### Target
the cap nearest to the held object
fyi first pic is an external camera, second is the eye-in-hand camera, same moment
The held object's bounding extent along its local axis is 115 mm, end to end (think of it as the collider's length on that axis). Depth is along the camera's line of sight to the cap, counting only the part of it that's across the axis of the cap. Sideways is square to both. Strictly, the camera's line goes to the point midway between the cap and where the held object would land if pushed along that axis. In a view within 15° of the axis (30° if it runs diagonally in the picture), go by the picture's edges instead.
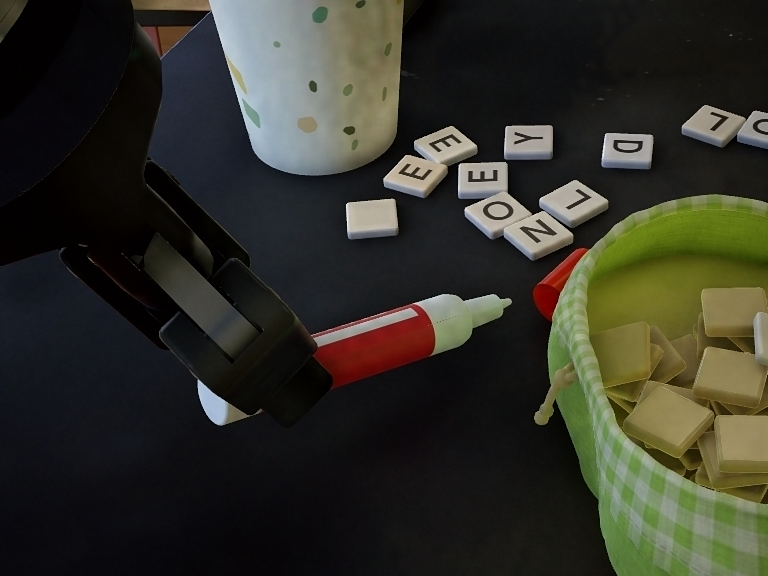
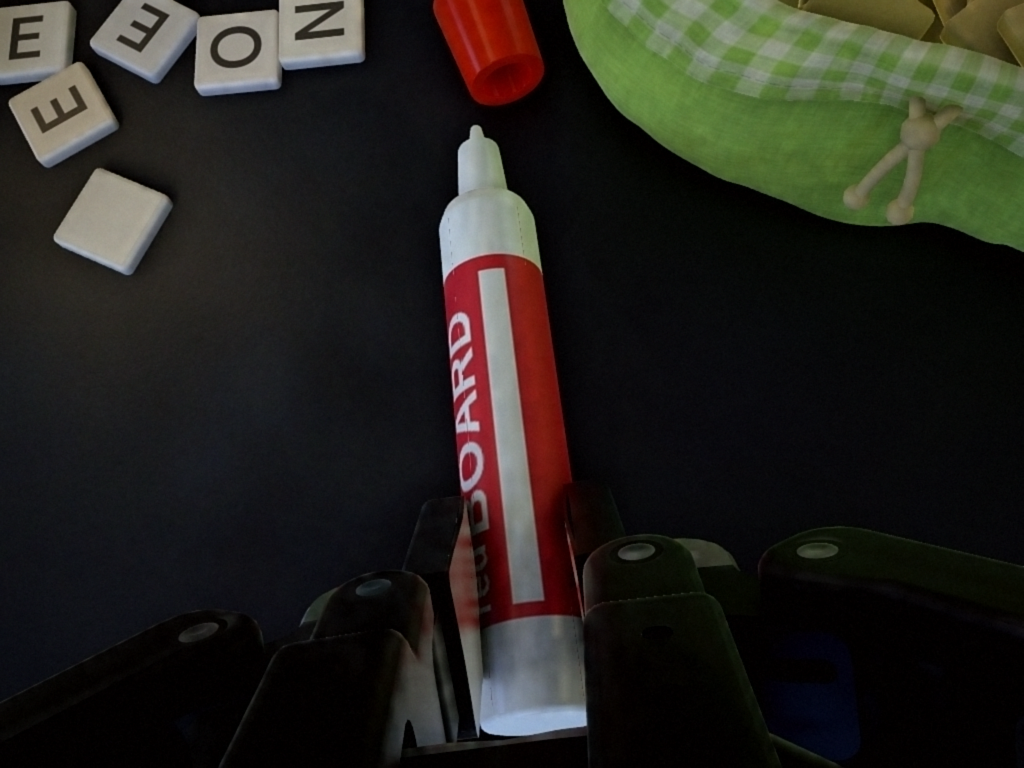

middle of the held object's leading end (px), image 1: (510, 301)
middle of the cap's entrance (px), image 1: (551, 304)
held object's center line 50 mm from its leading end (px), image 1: (388, 340)
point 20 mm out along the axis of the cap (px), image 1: (512, 335)
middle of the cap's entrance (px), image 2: (507, 80)
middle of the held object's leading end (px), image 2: (475, 127)
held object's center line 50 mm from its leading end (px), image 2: (499, 339)
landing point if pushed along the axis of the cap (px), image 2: (461, 88)
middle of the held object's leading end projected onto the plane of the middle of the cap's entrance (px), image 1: (528, 286)
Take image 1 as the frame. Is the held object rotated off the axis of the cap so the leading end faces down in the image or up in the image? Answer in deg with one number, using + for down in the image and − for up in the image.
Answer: 16
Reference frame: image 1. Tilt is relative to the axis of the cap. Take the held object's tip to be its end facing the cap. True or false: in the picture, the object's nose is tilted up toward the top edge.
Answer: False
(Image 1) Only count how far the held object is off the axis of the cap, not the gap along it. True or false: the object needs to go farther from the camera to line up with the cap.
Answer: False
